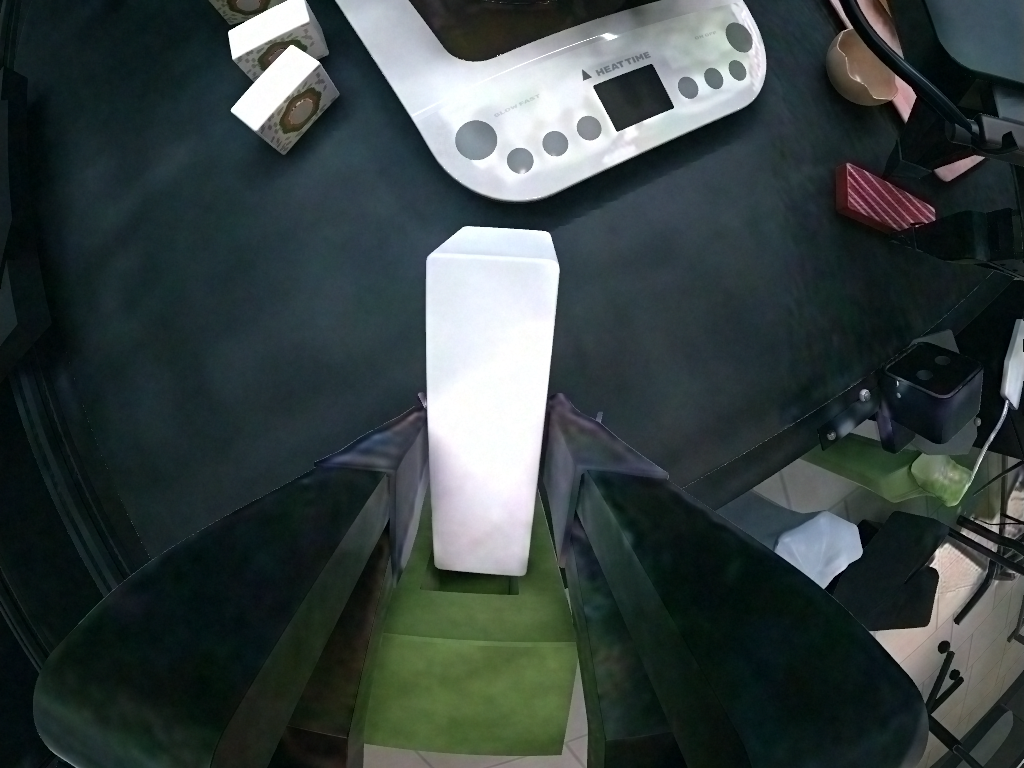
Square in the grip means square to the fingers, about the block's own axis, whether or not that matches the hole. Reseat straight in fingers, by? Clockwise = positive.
-4°
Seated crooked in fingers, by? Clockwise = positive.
+4°
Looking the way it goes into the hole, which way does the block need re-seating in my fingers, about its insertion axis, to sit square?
Counterclockwise
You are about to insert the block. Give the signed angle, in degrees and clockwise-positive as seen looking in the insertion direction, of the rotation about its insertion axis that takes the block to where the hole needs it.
-3°
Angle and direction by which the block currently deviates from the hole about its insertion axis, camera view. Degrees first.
3° clockwise
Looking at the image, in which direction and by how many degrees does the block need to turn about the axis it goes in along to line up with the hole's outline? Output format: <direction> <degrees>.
counterclockwise 3
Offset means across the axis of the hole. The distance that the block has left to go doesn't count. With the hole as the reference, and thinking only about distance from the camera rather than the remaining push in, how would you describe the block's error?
Further from the camera than the target
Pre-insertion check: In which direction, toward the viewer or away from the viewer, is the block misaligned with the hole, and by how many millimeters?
Away from the viewer, 3.4 mm
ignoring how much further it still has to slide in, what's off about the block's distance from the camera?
it's too far
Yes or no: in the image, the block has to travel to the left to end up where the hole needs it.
Yes
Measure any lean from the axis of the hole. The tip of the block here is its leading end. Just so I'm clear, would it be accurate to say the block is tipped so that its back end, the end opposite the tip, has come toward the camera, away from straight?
Yes
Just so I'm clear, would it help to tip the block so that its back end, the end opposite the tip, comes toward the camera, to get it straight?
No
